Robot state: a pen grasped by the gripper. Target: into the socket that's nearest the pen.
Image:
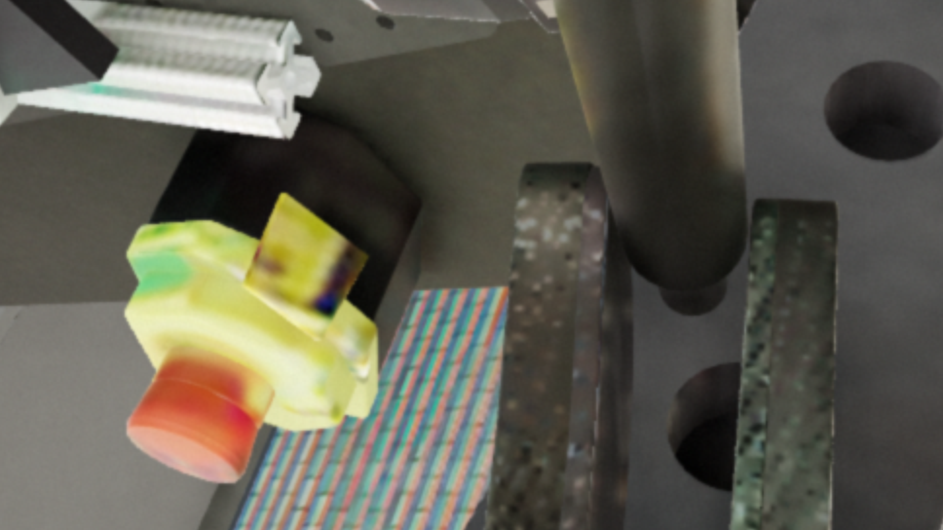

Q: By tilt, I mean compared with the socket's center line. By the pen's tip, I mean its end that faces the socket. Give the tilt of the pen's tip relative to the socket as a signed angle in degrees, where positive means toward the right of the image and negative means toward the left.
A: +2°
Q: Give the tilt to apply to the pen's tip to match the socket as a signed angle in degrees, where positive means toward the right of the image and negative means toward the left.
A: -2°
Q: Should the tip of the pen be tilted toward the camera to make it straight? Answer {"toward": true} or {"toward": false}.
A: {"toward": true}
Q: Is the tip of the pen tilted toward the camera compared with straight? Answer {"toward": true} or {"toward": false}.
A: {"toward": false}
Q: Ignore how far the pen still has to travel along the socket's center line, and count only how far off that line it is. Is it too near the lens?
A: No
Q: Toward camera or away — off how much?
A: 2 mm away from the camera.
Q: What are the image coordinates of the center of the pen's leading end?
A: (692, 283)
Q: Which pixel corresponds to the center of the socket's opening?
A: (737, 425)
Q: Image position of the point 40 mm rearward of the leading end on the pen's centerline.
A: (658, 73)
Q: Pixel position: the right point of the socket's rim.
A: (808, 423)
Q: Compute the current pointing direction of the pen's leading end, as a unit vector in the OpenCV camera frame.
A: [0.11, 0.36, 0.93]
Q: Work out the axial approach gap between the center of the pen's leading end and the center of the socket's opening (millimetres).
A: 26 mm
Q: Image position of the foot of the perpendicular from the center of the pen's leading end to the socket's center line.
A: (735, 302)
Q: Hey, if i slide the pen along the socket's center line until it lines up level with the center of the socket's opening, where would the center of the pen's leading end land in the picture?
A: (701, 408)
